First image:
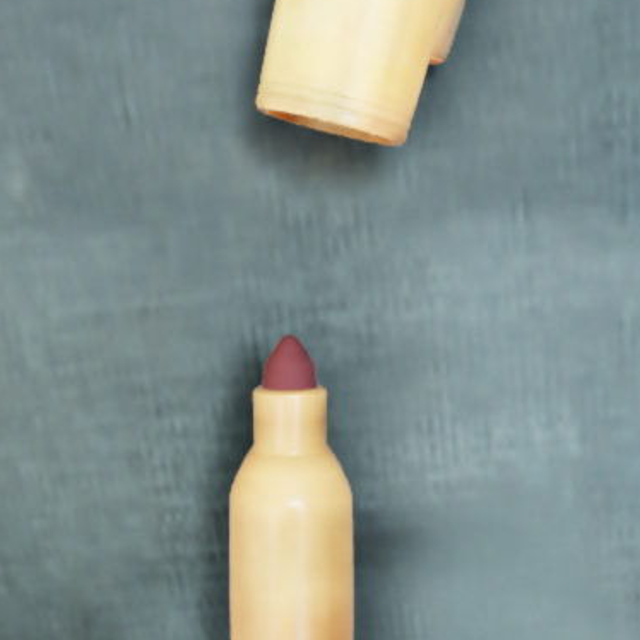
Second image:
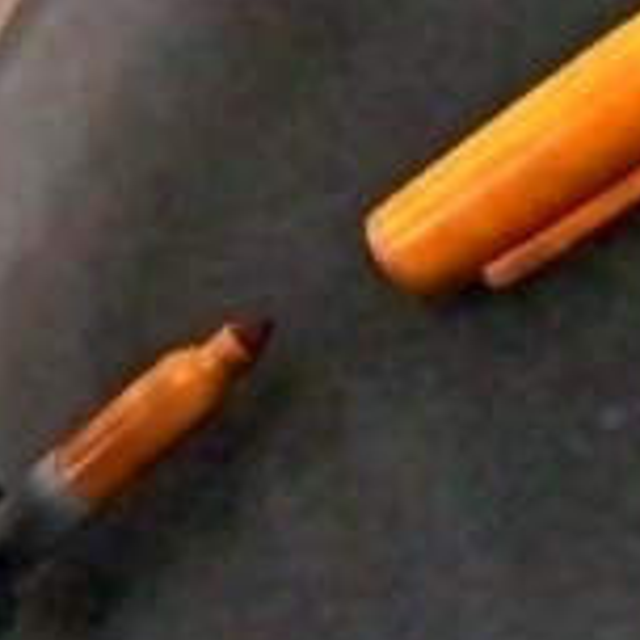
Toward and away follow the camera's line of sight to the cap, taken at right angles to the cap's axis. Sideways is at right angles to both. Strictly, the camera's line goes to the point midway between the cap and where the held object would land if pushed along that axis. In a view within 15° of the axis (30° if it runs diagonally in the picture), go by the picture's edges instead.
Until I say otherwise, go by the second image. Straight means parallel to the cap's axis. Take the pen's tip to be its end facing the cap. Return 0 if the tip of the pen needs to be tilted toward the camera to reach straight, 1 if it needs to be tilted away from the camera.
0

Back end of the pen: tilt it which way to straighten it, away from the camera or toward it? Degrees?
Away from the camera, 14°

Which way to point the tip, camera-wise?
Toward the camera.

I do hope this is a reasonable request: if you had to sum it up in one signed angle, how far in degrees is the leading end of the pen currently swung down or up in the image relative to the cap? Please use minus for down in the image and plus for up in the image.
+5°

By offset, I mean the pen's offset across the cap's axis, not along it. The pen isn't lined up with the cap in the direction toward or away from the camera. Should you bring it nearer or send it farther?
Farther

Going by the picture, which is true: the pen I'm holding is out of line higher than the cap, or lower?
higher

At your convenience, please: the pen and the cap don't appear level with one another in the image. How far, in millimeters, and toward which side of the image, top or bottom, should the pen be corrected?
Toward the bottom, 3 mm
